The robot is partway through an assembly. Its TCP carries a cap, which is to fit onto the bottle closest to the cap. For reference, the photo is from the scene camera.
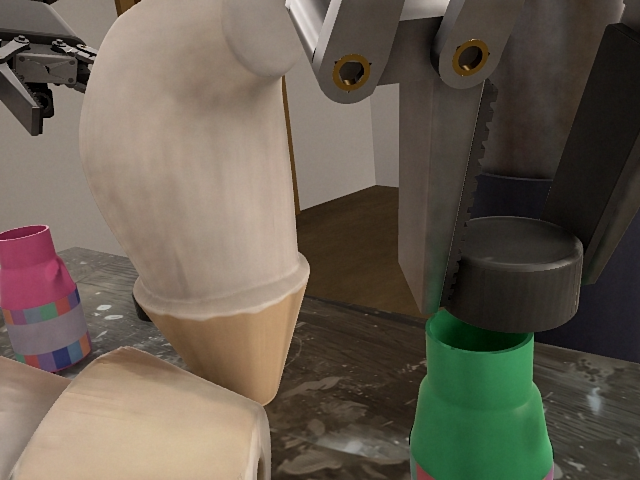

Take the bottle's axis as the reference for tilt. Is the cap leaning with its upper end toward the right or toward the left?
Its upper end is leaning toward the right.
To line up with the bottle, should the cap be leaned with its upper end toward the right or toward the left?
Its upper end should be leaned toward the left.
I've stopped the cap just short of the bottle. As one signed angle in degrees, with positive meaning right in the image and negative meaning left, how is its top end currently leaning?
2.2°
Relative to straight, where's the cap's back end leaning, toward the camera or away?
It's leaning toward the camera.
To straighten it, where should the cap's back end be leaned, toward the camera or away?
It should be leaned away from the camera.
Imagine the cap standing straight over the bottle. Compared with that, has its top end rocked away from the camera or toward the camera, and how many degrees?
Toward the camera, 3.9 degrees.
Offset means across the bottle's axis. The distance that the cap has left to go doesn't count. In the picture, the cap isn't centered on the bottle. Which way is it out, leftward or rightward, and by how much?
Rightward, 7 mm
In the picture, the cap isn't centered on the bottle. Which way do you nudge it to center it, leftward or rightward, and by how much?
Leftward, 7 mm
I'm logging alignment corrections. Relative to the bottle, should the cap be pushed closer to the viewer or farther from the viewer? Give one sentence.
It should be pushed closer to the viewer.
